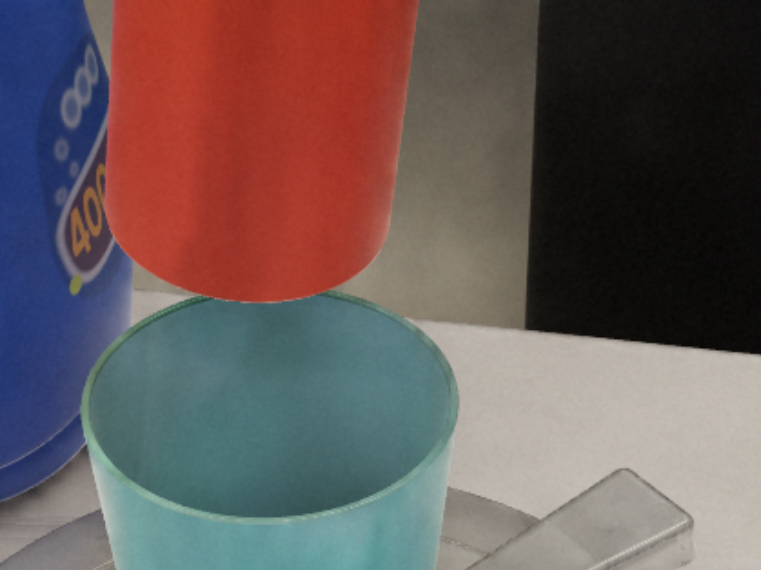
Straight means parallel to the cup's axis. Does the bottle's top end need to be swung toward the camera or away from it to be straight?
The top end needs to be swung away from the camera.

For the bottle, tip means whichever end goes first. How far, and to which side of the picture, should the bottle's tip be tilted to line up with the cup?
6° to the right

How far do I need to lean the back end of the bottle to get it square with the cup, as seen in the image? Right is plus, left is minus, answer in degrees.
-6°

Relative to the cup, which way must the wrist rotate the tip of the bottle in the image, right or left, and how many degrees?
Right, 6 degrees

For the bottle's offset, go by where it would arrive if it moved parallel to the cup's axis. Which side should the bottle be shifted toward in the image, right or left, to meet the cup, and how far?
Right, 1.9 mm
